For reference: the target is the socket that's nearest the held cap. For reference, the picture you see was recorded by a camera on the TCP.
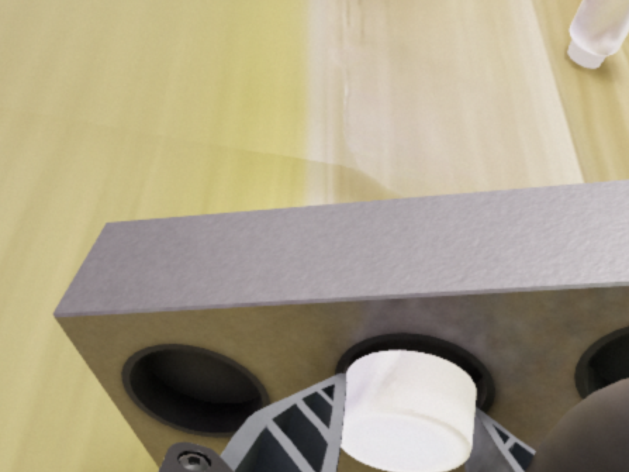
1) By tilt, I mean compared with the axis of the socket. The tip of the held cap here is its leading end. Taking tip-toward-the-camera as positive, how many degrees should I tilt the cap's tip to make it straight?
-7 degrees
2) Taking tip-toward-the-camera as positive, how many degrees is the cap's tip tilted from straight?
7 degrees
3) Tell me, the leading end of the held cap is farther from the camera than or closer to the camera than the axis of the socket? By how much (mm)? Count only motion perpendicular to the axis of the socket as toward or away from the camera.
3.3 mm closer
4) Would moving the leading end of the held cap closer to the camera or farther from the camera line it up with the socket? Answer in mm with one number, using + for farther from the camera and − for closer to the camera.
3.3
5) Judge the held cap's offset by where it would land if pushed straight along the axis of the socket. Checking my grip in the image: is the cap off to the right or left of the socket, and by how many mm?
Left, 0.8 mm
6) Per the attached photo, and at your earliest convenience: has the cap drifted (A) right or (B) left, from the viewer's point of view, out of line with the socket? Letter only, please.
B
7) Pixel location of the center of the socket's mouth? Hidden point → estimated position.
(414, 386)
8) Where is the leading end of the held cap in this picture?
(411, 383)
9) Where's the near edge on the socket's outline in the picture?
(421, 340)
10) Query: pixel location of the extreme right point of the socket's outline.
(485, 397)
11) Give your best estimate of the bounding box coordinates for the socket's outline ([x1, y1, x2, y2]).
[343, 339, 486, 428]
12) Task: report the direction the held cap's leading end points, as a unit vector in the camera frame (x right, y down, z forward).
[0.12, -0.74, 0.66]
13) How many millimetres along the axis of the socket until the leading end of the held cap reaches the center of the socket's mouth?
1.9 mm
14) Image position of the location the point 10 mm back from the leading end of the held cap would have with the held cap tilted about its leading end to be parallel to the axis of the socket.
(405, 423)
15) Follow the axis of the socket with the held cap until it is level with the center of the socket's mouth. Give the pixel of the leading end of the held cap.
(412, 376)
